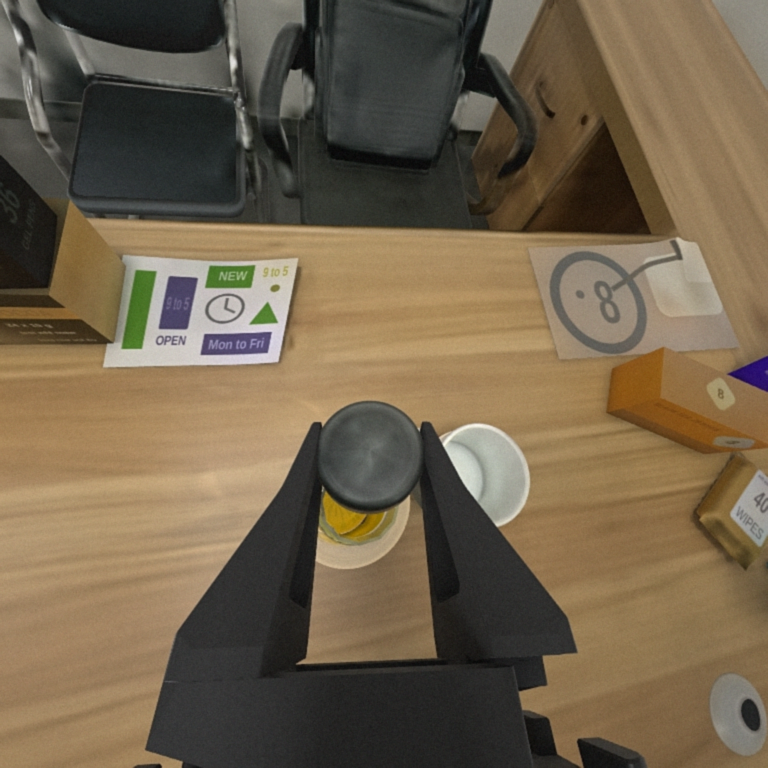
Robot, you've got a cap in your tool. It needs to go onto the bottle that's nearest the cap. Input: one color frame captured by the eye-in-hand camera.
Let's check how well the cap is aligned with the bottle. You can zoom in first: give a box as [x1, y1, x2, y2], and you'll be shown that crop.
[270, 370, 510, 610]
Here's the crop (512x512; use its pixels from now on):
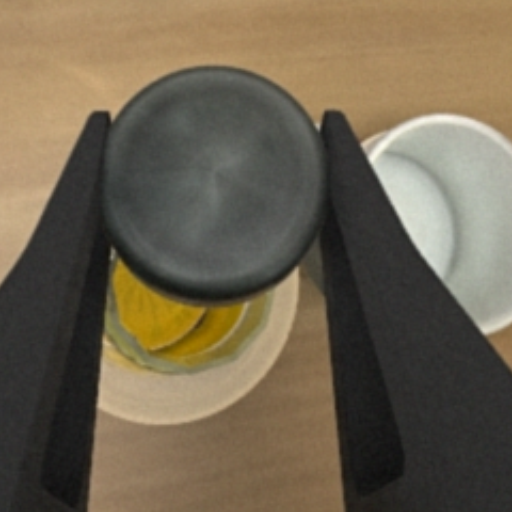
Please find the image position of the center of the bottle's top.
[192, 280]
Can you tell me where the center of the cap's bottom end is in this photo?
[212, 192]
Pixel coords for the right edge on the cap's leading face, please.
[320, 191]
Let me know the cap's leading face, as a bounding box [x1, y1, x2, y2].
[103, 90, 319, 308]
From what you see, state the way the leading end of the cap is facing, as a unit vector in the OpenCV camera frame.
[-0.05, 0.41, 0.91]
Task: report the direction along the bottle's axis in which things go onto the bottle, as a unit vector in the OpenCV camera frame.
[-0.18, 0.30, 0.94]
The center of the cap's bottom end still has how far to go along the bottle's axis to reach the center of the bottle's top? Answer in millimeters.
Unclear when looking along the axis: probably 10 to 27 mm. A side view would help.
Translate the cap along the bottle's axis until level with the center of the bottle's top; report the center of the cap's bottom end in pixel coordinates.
[201, 200]
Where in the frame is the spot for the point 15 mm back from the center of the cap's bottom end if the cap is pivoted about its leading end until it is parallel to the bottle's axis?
[224, 185]
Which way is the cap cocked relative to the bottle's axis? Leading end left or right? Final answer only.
Right
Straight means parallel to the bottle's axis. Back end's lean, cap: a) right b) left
b
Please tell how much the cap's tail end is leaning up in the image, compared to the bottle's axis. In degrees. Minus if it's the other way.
6.6
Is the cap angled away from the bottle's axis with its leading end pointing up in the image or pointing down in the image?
Down
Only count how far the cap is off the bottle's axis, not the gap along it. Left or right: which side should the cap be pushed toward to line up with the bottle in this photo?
left
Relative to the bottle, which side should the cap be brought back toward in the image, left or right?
Left
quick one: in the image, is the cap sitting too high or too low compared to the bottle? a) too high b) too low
a
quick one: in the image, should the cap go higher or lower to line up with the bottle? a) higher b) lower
b
